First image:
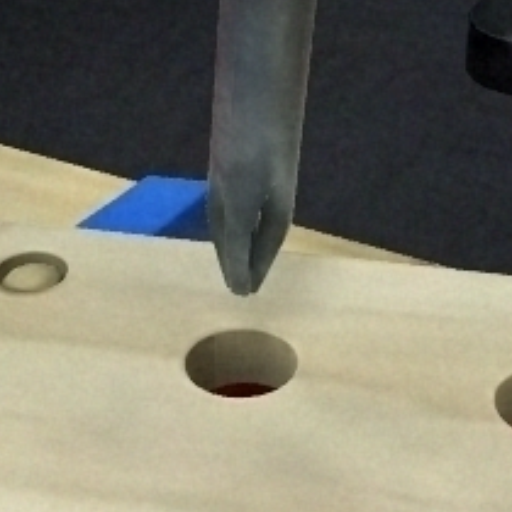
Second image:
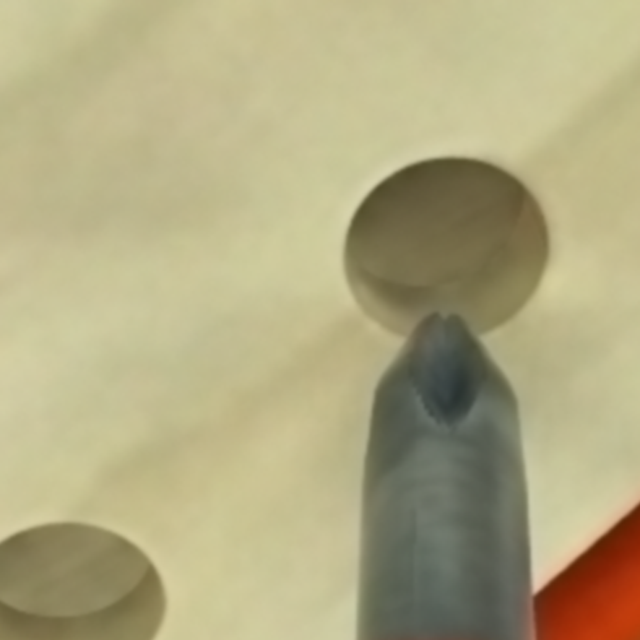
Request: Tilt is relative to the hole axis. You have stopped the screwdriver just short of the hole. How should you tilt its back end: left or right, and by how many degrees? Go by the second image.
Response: Right, 9°
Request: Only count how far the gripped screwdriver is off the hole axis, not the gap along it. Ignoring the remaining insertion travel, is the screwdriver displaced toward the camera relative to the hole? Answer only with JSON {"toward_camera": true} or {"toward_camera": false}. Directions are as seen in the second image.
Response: {"toward_camera": true}
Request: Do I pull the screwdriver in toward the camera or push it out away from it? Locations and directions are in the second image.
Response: Push it out away from the camera, 1.5 mm.
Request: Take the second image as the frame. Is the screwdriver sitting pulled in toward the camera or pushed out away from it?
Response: Pulled in toward the camera, 1.5 mm.
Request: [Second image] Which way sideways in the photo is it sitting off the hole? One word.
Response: left
